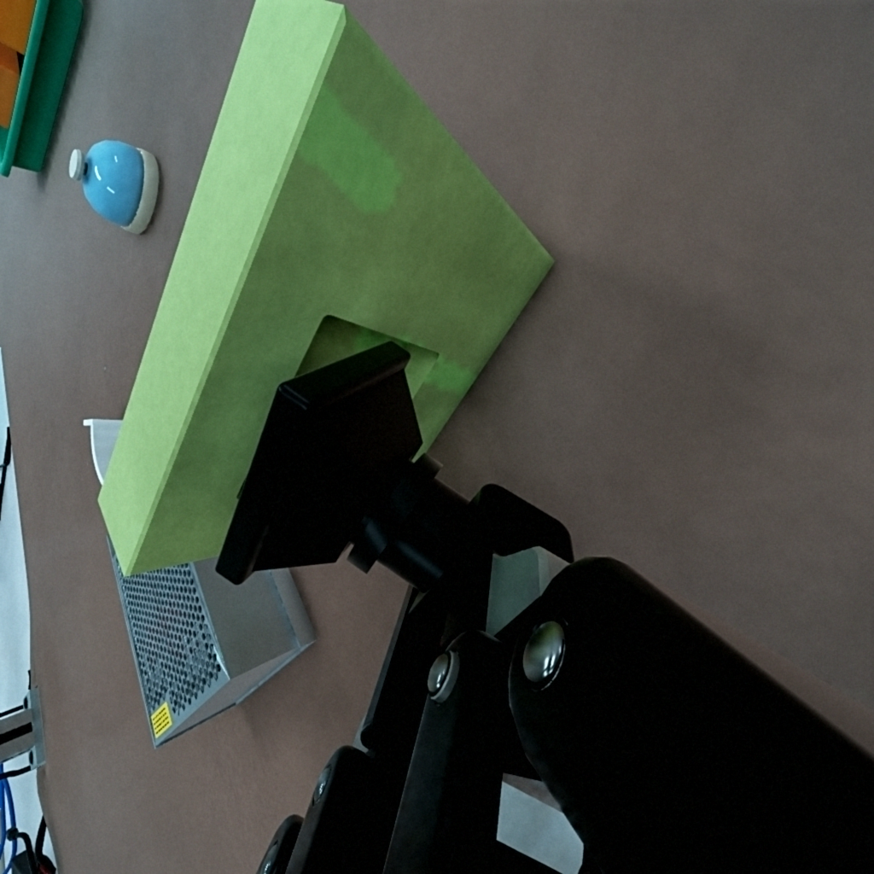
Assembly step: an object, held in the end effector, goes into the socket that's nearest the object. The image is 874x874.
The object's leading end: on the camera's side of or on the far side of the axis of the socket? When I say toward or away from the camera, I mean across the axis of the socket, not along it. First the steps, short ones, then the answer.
Leading end at (305, 448), socket at (345, 421)
Gap along the axis ≈ 13.3 mm
Pushed straight in, it lands at (278, 413)
Its miss has a component of 46.2 px towards the camera
Scale that way ≈ 2.52 px/mm
Offset = 46.2 / 2.52 = 18.3 mm
Final answer: camera's side
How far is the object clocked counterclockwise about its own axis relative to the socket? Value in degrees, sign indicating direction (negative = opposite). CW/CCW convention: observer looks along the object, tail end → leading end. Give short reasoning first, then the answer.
Across its leading end, its midline runs from (274, 519) to (345, 353)
Matched to the socket, that would run from (262, 528) to (356, 350)
So it's rolled about 10° counterclockwise
Final answer: 10
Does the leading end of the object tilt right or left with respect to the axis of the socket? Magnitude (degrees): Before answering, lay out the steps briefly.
Leading end at (305, 448)
30 mm back along its center line: (413, 526)
If it were straight, that would be at (380, 549)
The difference has a component of 38.0 px right
At about 4.98 px/mm, that's 38.0 / 4.98 = 7.6 mm
Its tail end leans asin(7.6 / 30) = 15° that way, so its leading end points left
Final answer: 15° left
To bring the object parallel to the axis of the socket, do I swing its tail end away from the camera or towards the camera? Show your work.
If it were straight, the object would be seen about 52° from end-on
It's seen about 73° from end-on
Its tail end leans 73 - 52 = 21° away from the camera, so its leading end points towards the camera
Final answer: towards
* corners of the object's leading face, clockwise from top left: (275, 380), (390, 337), (319, 482), (210, 571)
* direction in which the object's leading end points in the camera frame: [-0.82, -0.57, 0.06]
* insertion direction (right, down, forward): [-0.63, -0.63, 0.45]
